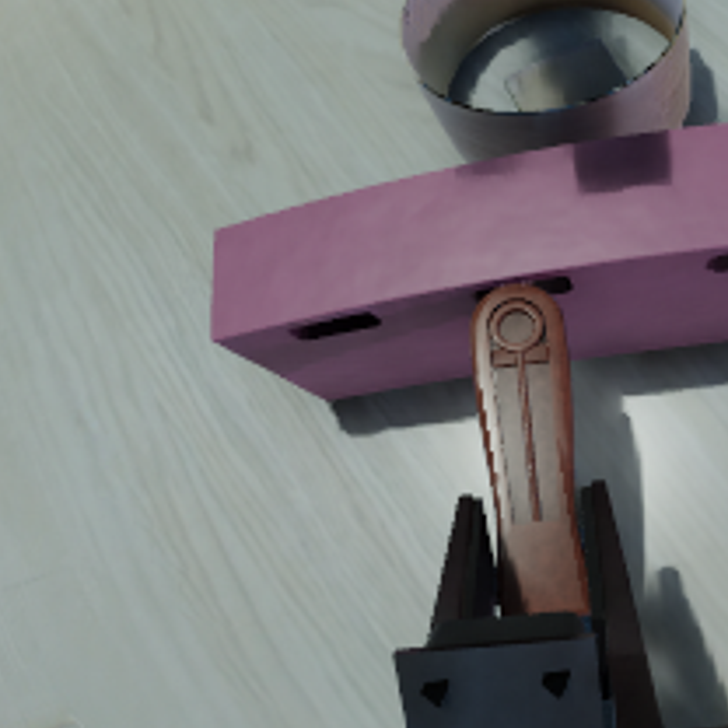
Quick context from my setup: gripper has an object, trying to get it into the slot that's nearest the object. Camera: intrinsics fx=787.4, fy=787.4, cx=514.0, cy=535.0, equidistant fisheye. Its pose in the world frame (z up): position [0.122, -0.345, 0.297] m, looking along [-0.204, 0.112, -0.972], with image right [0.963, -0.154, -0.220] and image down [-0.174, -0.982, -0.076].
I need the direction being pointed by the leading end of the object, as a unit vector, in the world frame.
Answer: [0.06, 1.00, 0.00]

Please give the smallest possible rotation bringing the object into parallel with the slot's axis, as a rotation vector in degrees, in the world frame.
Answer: [0, 0, 0]

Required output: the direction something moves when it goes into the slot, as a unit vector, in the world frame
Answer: [0.07, 1.00, 0.00]

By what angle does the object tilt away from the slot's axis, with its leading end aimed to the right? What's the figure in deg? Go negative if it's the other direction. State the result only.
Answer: 0

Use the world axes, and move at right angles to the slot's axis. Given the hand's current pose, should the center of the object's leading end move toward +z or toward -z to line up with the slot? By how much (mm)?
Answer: Unclear from this view: probably between 12.0 mm -z and 1.0 mm -z. I'd look again from closer, or from another side.

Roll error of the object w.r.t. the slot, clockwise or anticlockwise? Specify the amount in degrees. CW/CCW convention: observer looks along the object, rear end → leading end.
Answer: Clockwise, 7°

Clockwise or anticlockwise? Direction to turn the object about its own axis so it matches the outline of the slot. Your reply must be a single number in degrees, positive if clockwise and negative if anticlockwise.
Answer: -7

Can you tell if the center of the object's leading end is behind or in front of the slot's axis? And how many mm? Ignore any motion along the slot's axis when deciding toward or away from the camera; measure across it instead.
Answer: Hard to tell from this view: somewhere between 11.0 mm in front and 1.0 mm behind. I'd look again from closer, or from another side.
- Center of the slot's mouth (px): [522, 291]
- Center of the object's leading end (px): [513, 288]
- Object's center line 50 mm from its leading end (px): [529, 448]
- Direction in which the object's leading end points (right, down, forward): [-0.09, -0.99, 0.10]
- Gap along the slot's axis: 0.2 mm
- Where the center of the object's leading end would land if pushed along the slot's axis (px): [513, 287]
